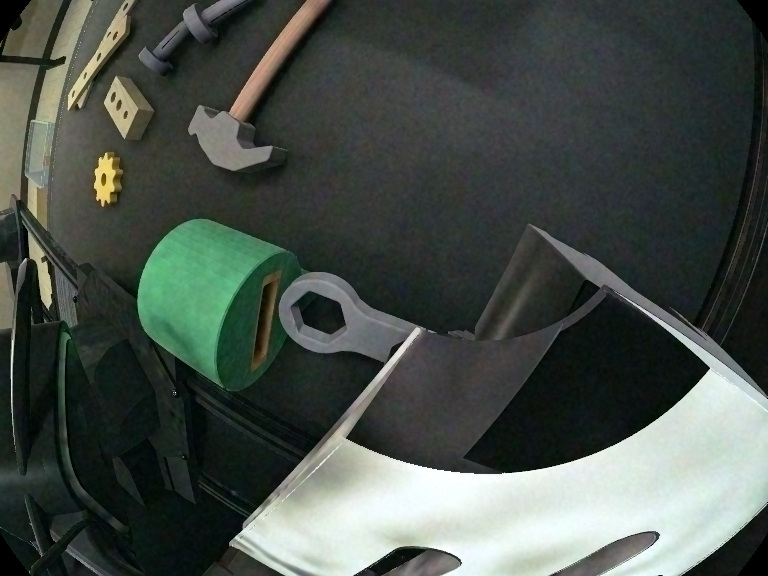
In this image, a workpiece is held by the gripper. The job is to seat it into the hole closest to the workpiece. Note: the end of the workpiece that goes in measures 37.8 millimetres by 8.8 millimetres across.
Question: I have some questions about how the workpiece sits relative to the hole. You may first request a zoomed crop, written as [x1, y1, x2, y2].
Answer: [250, 200, 480, 430]
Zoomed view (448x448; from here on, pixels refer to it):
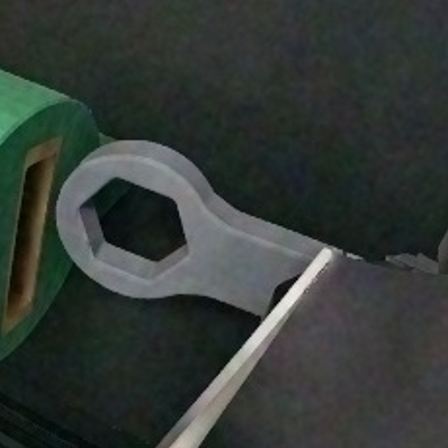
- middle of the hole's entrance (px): [28, 241]
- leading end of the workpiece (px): [63, 194]
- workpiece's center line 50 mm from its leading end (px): [264, 271]
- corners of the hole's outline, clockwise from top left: [27, 167], [56, 152], [31, 300], [5, 322]
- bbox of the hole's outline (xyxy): [5, 152, 56, 322]
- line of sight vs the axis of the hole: 65 degrees
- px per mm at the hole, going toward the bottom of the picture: 4.4
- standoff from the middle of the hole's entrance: 1.7 mm
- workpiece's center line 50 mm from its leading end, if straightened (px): [262, 280]
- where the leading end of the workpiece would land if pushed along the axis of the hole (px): [56, 191]

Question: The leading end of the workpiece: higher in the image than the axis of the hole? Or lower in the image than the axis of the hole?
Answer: higher

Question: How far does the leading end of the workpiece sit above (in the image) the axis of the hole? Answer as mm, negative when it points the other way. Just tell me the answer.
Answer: 13.1

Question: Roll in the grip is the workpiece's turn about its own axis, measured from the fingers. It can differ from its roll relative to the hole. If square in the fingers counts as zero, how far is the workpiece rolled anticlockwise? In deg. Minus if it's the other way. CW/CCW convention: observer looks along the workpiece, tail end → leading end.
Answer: 2

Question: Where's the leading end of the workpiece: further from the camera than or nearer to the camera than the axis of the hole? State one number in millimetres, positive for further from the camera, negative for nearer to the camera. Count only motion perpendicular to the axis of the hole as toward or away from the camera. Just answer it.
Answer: 3.2

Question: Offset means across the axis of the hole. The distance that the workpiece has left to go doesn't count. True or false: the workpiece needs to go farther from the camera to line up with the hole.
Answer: False

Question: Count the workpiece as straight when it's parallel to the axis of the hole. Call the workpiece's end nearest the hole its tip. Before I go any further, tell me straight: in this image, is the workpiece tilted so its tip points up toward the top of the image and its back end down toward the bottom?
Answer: No

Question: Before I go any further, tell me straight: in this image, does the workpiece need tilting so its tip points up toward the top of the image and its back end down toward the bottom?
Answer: Yes

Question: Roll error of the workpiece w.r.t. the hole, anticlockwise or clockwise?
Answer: anticlockwise

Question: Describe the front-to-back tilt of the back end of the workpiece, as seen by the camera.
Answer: Leaning away from the camera

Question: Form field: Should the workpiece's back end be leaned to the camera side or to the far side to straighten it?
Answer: The back end should be leaned 9° to the camera side.
